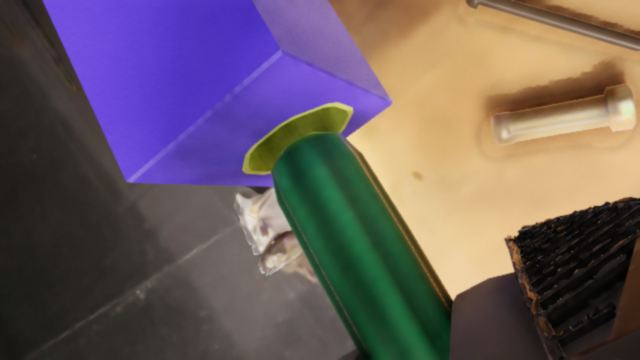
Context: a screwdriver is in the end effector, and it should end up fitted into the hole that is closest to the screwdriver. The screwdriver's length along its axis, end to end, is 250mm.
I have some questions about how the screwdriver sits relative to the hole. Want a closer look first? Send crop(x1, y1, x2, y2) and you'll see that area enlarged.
crop(170, 10, 520, 360)
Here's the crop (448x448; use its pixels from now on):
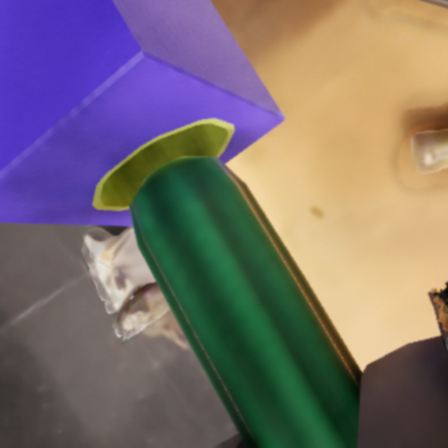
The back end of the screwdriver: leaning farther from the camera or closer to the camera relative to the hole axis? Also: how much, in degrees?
6.1 degrees farther
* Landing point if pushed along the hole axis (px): [162, 164]
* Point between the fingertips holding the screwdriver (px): [315, 418]
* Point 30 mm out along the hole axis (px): [243, 305]
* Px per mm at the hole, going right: 5.3
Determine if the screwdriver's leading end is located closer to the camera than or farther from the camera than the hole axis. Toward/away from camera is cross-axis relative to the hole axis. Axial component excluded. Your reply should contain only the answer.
Closer
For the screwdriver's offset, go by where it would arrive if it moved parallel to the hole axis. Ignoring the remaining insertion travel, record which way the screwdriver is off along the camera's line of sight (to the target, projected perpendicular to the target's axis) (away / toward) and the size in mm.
Toward, 2 mm
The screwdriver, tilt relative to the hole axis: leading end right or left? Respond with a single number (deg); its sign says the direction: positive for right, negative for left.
-0.3
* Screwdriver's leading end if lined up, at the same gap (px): [167, 173]
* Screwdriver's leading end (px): [166, 170]
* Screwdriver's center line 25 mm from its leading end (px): [233, 287]
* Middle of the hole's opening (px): [164, 167]
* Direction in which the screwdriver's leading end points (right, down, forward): [-0.49, -0.86, 0.16]
